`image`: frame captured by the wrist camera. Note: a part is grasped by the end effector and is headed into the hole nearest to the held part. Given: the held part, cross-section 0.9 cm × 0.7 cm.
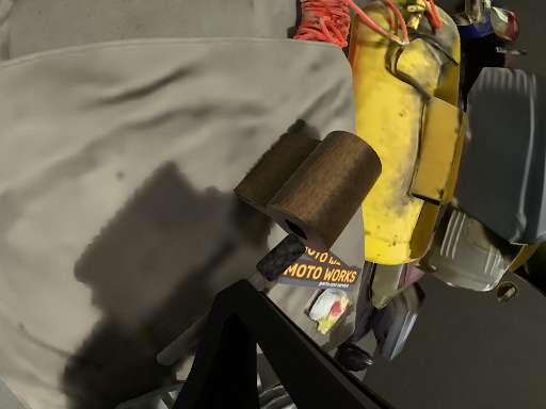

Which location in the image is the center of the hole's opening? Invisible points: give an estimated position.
(296, 229)
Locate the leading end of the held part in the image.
(300, 240)
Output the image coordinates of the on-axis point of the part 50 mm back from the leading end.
(207, 323)
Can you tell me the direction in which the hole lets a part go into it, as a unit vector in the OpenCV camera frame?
[0.62, -0.73, 0.27]
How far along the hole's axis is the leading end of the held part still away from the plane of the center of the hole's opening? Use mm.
4.9 mm
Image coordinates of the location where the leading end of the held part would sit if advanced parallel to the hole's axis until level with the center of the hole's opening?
(307, 230)
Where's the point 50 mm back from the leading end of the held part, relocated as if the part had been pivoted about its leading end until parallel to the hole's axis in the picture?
(217, 340)
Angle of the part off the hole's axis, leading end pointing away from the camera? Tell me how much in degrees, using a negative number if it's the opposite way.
-8
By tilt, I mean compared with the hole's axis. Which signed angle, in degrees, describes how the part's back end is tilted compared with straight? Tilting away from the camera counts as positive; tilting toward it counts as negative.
+8°
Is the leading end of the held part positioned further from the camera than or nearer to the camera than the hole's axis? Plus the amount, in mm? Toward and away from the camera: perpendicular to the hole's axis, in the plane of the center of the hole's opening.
nearer, 9.6 mm
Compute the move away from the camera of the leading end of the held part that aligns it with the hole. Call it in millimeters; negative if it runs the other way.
9.6
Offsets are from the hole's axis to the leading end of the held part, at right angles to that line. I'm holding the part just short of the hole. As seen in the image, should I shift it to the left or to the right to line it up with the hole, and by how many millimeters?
To the left, 3.9 mm
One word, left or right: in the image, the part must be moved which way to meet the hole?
left
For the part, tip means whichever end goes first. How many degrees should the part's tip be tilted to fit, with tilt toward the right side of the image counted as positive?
-8°
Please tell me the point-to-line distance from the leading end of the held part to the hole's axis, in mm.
10.4 mm
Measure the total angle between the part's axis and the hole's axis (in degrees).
12 degrees
